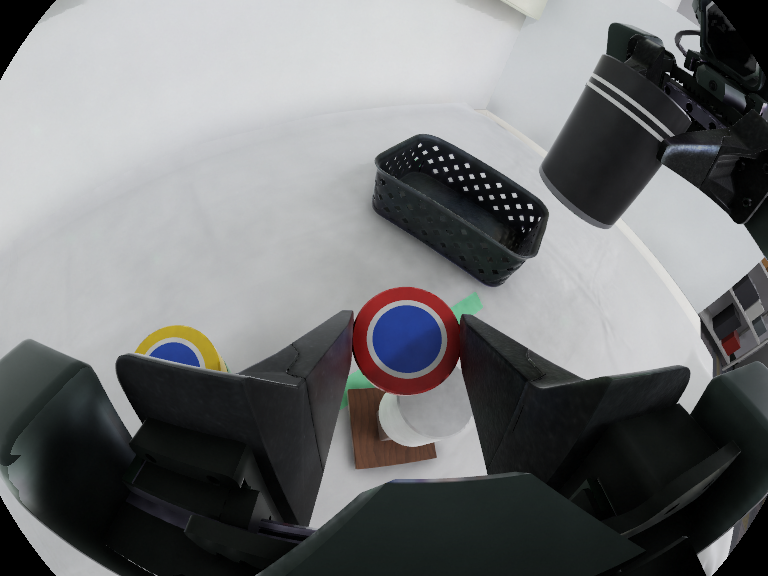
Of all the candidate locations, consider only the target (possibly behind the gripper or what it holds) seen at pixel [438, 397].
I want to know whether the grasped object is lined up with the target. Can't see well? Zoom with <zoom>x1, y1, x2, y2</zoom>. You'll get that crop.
<zoom>280, 200, 540, 460</zoom>
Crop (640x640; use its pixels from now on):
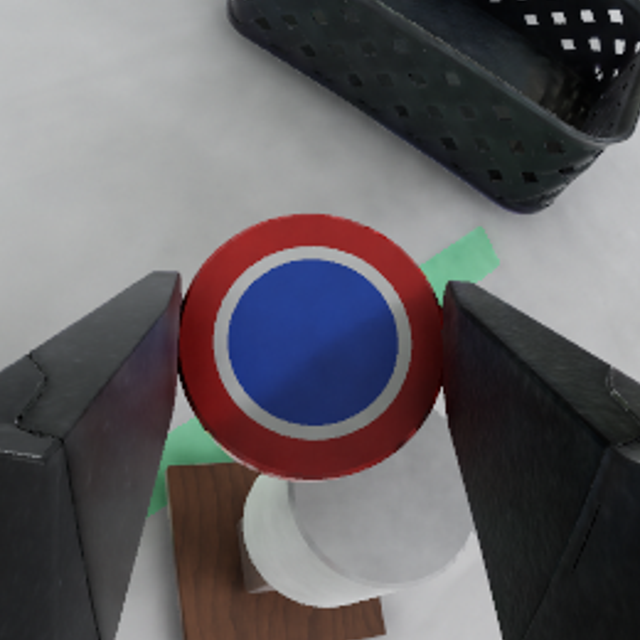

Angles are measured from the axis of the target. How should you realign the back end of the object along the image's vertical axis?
Tilt it up

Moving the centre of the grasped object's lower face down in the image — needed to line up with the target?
Yes

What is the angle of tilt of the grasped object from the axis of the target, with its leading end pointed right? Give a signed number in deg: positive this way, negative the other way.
+11

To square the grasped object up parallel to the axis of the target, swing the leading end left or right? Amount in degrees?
11° left

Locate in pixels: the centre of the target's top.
(390, 485)

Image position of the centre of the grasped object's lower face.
(306, 357)

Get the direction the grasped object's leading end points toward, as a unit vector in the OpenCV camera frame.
[-0.01, 0.38, 0.93]

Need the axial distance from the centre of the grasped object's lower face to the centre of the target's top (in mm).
23

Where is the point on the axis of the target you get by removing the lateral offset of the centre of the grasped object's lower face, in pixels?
(442, 451)
